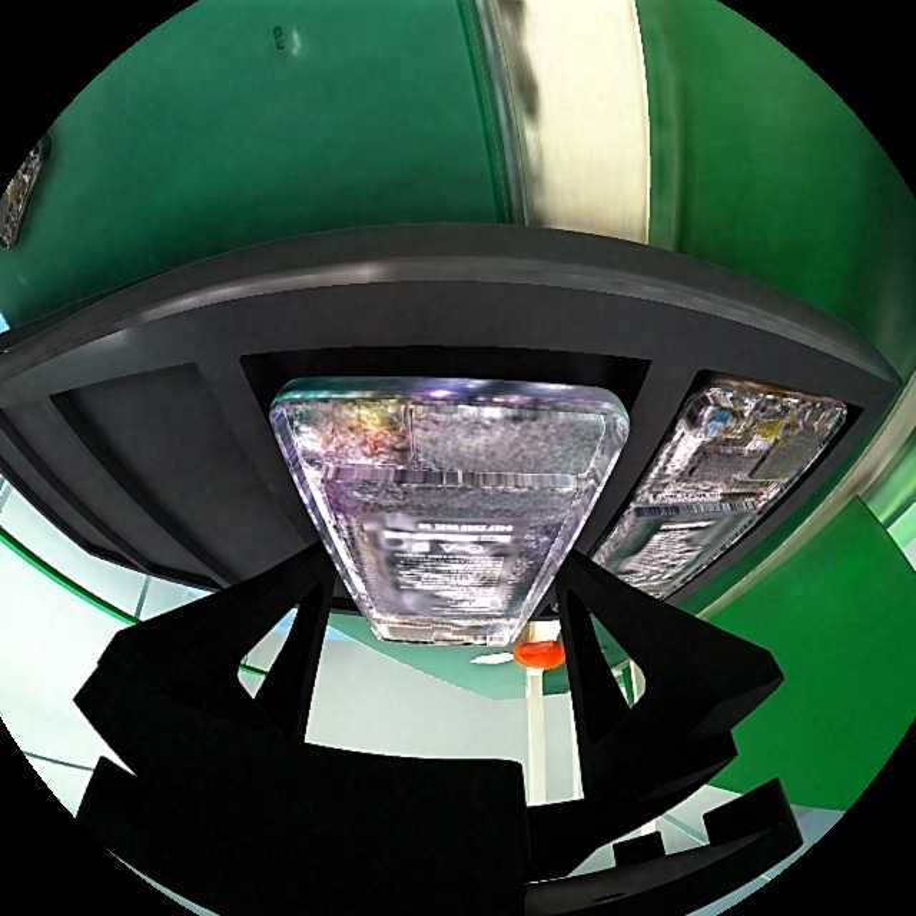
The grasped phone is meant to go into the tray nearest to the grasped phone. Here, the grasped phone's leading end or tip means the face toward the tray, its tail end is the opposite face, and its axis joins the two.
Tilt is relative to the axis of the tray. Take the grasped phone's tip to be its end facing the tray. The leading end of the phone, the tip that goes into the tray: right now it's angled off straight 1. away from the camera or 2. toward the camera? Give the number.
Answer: 1

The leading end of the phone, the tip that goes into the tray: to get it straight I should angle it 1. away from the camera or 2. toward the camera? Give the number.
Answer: 2
